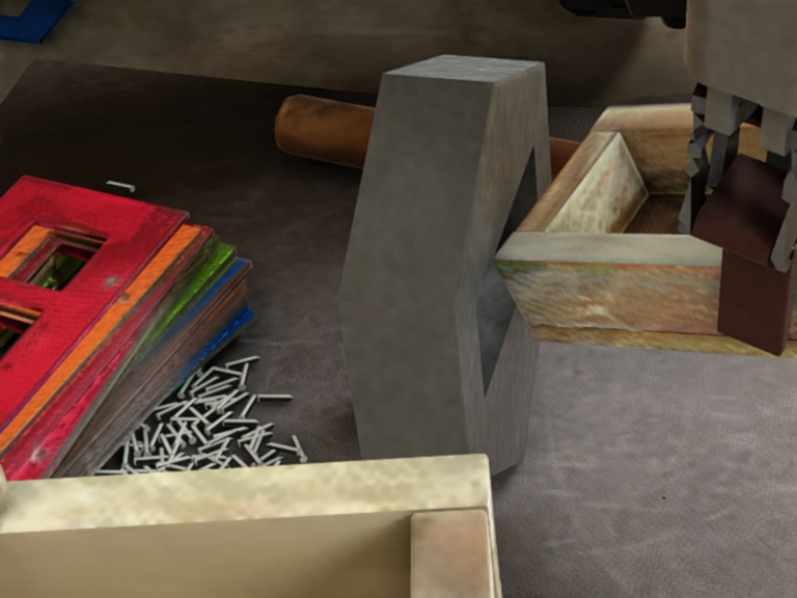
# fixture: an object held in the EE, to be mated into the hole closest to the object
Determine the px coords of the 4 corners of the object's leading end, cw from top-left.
(607, 104), (646, 186), (534, 342), (490, 259)

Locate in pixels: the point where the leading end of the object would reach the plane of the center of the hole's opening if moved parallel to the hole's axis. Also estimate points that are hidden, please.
(519, 216)

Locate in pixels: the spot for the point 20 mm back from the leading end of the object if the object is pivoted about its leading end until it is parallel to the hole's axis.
(629, 226)

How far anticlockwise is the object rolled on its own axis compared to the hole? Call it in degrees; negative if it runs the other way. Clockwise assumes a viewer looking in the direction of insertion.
2.5

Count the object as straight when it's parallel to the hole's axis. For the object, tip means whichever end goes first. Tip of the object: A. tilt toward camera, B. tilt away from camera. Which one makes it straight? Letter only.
A

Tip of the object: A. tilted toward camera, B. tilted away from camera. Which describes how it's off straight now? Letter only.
B

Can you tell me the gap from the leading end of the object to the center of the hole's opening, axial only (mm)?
19

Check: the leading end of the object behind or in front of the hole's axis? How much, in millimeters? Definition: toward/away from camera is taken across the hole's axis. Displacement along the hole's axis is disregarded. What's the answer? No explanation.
6 mm behind

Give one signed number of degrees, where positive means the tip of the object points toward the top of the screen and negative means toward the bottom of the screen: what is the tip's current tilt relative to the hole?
-3.4

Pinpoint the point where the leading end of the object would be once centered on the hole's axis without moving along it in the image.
(563, 273)

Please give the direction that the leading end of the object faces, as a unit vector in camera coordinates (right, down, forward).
[-0.74, -0.04, 0.67]

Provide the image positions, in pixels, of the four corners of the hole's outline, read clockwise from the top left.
(534, 143), (539, 234), (484, 399), (475, 307)

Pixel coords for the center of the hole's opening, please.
(509, 268)

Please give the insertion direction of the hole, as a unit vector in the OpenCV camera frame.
[-0.96, -0.10, 0.26]

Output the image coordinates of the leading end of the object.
(571, 221)

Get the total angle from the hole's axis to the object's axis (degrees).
27.5
